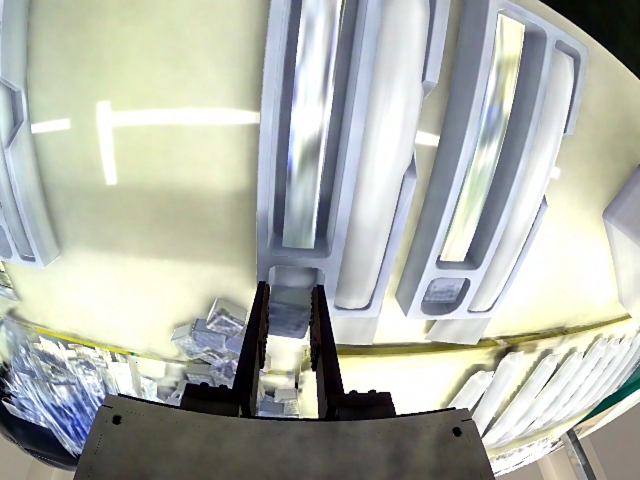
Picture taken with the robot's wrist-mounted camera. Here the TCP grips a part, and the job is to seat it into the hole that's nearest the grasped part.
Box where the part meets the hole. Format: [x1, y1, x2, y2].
[230, 220, 350, 340]
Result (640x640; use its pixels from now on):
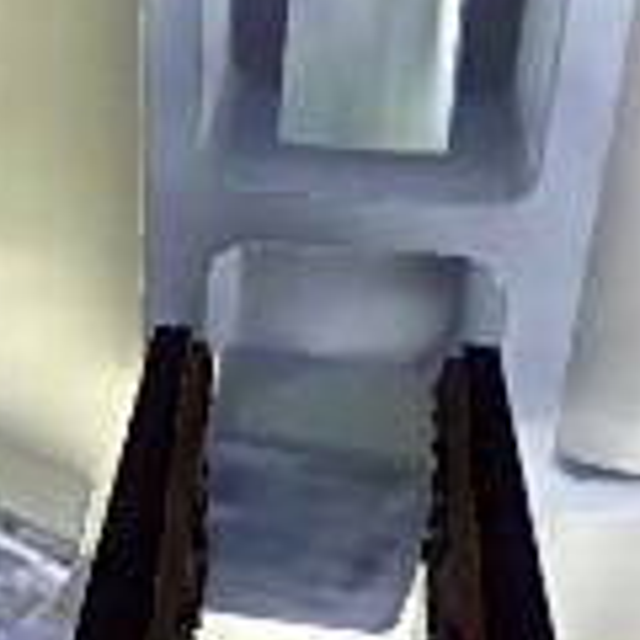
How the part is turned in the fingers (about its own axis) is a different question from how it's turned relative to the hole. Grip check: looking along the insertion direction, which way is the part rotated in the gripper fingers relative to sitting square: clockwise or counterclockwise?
Clockwise
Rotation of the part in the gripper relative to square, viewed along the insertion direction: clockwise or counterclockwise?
Clockwise
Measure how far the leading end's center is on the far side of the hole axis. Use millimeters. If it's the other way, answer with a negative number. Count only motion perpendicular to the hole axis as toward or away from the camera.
2
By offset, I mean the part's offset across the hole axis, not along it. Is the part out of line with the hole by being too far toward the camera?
No
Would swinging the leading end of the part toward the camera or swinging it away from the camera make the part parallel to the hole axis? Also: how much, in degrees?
3° away
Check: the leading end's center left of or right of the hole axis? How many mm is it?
4 mm left
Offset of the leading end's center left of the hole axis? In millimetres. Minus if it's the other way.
4
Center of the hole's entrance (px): x=350, y=362
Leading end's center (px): x=312, y=441
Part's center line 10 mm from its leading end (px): x=310, y=501
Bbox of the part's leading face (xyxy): [188, 331, 449, 537]
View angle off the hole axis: 41°
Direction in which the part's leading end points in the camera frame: [-0.04, -0.56, 0.83]
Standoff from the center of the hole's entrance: 13 mm
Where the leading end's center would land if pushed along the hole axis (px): x=316, y=372
